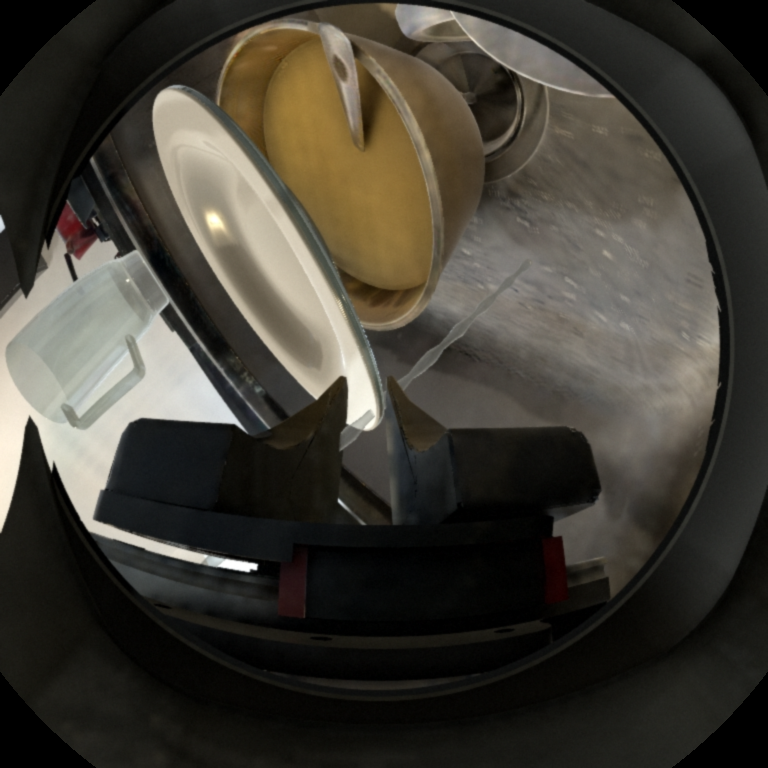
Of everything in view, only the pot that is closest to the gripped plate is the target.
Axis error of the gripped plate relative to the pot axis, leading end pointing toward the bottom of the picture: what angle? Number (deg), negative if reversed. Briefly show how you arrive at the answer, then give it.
Leading end at (283, 249)
20 mm back along its center line: (254, 268)
If it were straight, that would be at (254, 267)
The difference has a component of 0.3 px toward the bottom of the picture
At about 1.72 px/mm, that's 0.3 / 1.72 = 0.2 mm
Its rear end leans asin(0.2 / 20) = 1° that way, so its leading end points toward the top of the picture
Answer: -1
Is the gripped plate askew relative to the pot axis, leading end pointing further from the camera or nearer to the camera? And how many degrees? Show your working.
If it were straight, the gripped plate would be seen about 69° from end-on
It's seen about 72° from end-on
Its rear end leans 72 - 69 = 3° further from the camera, so its leading end points nearer to the camera
Answer: nearer, 3 degrees
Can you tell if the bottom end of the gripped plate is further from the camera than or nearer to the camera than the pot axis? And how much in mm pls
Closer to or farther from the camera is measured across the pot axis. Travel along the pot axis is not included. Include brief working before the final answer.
Leading end at (283, 249), pot at (297, 191)
Gap along the axis ≈ 22.5 mm
Pushed straight in, it lands at (313, 231)
Its miss has a component of 4.5 px further from the camera
Scale that way ≈ 0.78 px/mm
Offset = 4.5 / 0.78 = 5.8 mm
Answer: further, 5.8 mm
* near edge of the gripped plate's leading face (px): (325, 236)
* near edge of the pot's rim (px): (408, 127)
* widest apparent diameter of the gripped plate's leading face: 199 px
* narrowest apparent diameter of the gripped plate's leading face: 67 px
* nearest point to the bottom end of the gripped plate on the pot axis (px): (264, 208)
